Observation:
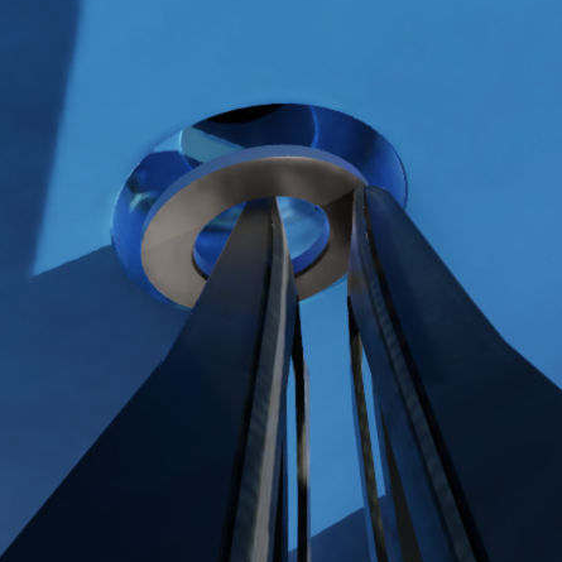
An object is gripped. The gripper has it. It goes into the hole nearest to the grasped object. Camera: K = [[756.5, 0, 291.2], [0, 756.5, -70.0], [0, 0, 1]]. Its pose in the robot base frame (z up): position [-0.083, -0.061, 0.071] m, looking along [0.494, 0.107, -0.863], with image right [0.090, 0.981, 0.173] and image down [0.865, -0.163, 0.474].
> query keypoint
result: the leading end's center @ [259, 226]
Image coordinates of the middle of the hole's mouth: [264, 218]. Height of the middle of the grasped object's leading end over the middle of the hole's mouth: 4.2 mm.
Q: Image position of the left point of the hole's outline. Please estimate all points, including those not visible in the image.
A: [114, 250]

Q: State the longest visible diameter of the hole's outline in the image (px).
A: 297

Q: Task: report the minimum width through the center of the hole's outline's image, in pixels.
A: 204

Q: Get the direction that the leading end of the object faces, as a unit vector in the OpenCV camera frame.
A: [-0.19, -0.52, 0.83]

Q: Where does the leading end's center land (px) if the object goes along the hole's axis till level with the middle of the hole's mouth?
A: [255, 201]

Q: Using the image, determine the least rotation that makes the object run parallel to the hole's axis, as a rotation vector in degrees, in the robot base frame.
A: [1, -3, 0]

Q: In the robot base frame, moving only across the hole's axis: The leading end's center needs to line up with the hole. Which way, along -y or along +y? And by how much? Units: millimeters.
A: 0.8 mm +y

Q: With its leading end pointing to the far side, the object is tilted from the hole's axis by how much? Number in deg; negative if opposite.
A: -3.1

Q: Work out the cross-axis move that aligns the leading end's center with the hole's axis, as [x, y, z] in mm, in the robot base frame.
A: [3.6, 0.8, 0.0]

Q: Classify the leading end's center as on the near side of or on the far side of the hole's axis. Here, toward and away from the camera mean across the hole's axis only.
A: near side

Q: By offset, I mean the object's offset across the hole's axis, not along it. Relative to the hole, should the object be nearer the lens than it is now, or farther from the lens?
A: Farther

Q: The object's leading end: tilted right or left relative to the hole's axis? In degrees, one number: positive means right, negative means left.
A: -0.8
